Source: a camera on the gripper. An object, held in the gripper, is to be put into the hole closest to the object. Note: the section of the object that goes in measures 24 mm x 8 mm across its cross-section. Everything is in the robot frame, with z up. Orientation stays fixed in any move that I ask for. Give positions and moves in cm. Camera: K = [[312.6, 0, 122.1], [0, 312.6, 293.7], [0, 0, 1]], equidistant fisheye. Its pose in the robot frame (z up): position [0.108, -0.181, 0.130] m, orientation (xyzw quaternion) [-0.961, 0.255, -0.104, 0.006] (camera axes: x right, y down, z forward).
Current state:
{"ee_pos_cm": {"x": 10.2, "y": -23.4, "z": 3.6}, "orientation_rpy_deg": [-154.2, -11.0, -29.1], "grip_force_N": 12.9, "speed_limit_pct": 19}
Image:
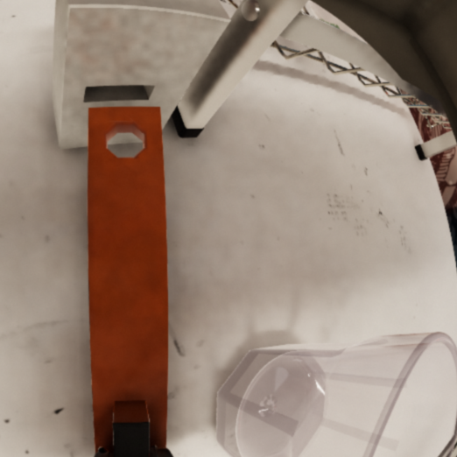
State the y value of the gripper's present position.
-23.4
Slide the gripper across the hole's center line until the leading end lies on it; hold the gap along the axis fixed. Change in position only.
{"x": 0.0, "y": 0.0, "z": -0.2}
